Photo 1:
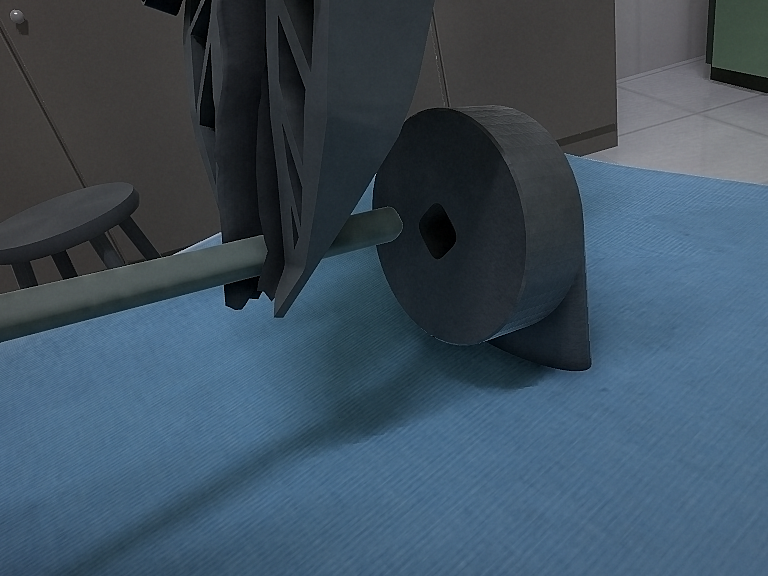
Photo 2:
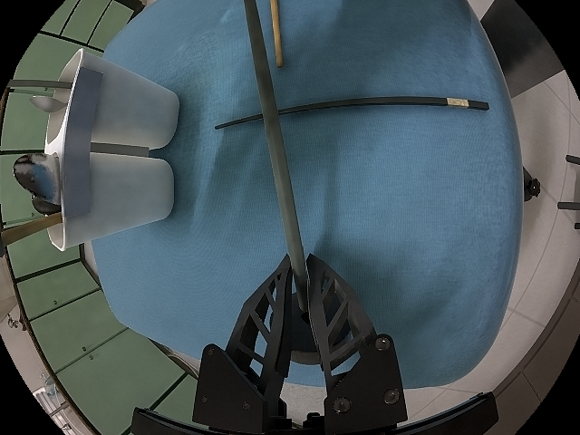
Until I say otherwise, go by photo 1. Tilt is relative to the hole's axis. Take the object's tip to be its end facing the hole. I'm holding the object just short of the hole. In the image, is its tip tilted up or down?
Up
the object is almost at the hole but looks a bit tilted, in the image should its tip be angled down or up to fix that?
its tip should be angled down.
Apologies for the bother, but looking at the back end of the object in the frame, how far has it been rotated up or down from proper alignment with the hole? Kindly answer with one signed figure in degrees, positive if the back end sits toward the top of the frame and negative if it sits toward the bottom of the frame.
-3°
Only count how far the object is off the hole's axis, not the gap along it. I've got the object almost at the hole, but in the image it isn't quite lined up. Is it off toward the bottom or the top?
top
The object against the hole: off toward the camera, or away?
toward the camera
